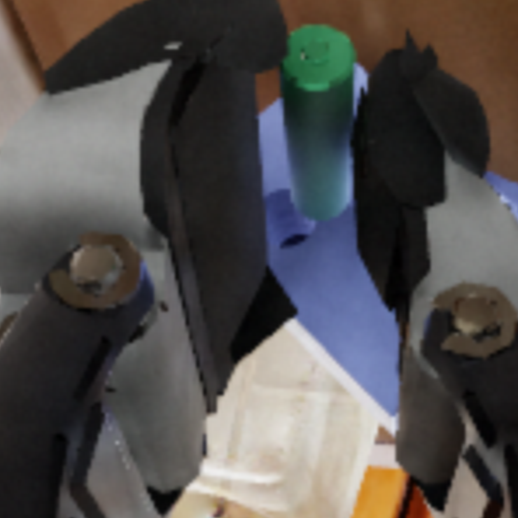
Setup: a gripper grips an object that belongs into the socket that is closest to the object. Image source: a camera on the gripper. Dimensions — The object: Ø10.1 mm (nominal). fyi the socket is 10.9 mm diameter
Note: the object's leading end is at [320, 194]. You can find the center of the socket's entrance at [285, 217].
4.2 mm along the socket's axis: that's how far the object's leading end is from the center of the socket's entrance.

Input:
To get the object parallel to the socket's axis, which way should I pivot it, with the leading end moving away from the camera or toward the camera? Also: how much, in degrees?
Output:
Away, 3 degrees

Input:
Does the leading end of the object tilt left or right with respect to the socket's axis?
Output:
Left

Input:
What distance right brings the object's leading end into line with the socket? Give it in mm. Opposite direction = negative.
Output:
-7.0

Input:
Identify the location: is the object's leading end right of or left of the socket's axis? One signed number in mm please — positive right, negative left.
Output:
7.0

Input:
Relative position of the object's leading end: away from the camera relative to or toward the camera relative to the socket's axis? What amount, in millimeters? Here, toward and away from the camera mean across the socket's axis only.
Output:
Away, 0.7 mm
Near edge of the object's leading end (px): [328, 221]
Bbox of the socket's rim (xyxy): [254, 189, 315, 246]
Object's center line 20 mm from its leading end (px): [318, 140]
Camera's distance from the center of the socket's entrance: 15.6 cm
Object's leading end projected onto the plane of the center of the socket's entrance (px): [322, 202]
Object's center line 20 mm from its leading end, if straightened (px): [309, 149]
